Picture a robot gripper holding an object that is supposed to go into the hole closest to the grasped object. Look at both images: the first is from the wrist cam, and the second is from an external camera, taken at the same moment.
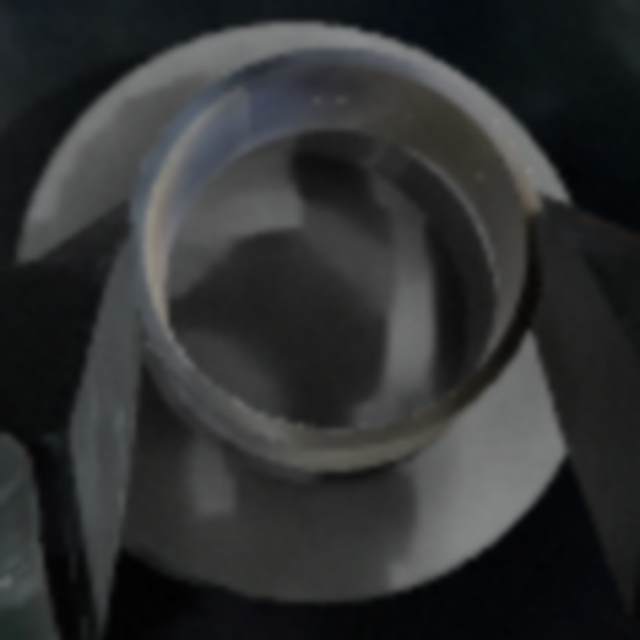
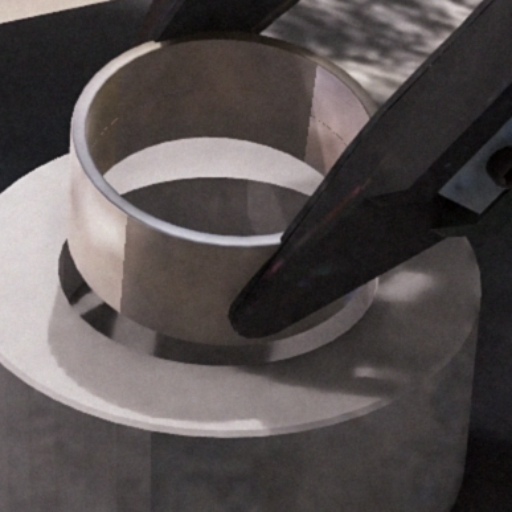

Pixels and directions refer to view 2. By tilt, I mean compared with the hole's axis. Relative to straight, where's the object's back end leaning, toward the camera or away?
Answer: It's leaning toward the camera.
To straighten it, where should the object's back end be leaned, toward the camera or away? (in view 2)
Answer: It should be leaned away from the camera.
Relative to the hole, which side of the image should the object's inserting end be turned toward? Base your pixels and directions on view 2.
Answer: Right
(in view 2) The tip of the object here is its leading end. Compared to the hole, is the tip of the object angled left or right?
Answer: Left.
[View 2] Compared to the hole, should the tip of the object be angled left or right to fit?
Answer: Right.
